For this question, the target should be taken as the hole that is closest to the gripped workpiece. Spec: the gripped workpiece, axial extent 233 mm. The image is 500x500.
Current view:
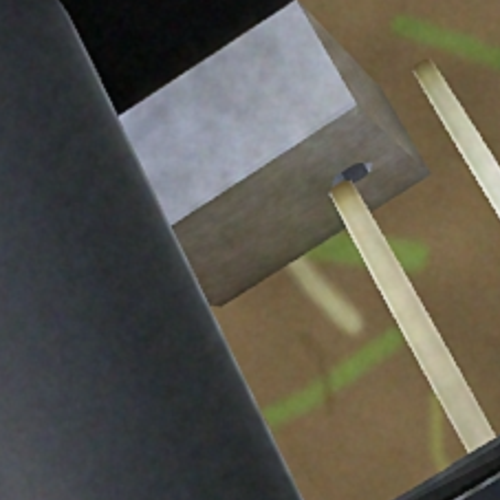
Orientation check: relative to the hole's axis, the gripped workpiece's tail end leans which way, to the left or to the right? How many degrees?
Right, 1°
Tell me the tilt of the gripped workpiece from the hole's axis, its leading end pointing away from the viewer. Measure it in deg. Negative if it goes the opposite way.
-1
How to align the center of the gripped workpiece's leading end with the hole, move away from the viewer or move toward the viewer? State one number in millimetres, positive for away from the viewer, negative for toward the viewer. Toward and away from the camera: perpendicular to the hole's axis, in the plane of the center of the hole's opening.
4.5
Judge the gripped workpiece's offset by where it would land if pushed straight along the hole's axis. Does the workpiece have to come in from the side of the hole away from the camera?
No
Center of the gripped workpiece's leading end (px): (339, 186)
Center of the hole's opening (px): (352, 175)
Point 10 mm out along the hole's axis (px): (380, 225)
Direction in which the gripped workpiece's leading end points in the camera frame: [-0.49, -0.84, 0.24]
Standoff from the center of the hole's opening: 2.3 mm
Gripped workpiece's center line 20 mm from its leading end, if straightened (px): (399, 292)
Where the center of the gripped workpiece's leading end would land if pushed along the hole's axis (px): (333, 174)
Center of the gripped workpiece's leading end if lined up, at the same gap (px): (358, 186)
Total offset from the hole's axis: 5.2 mm
